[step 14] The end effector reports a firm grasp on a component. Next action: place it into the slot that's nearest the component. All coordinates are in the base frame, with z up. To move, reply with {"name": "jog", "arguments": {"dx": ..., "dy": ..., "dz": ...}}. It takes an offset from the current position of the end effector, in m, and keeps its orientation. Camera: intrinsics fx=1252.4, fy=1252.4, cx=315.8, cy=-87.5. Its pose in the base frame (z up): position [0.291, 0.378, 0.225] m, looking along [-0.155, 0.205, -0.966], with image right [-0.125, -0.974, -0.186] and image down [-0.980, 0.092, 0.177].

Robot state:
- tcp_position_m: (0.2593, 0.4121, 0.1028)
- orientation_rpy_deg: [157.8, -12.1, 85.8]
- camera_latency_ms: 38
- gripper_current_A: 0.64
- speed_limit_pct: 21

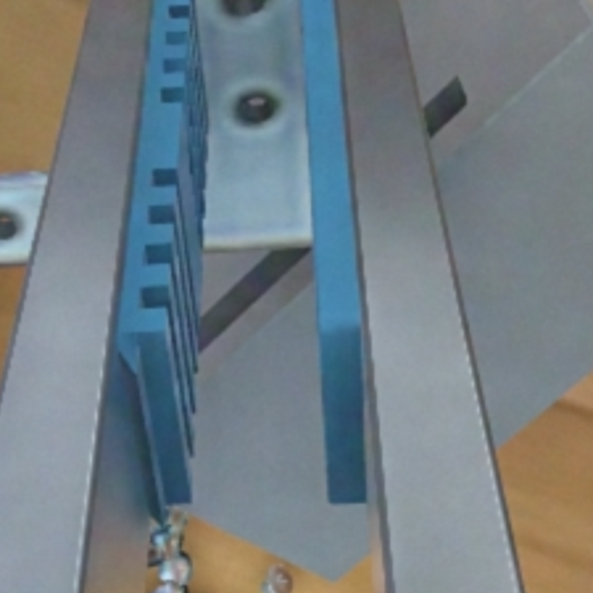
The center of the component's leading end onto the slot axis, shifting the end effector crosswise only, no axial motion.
{"name": "jog", "arguments": {"dx": -0.0004, "dy": 0.0032, "dz": -0.0039}}

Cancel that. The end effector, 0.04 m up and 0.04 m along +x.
{"name": "jog", "arguments": {"dx": 0.0400, "dy": 0.0000, "dz": 0.0400}}
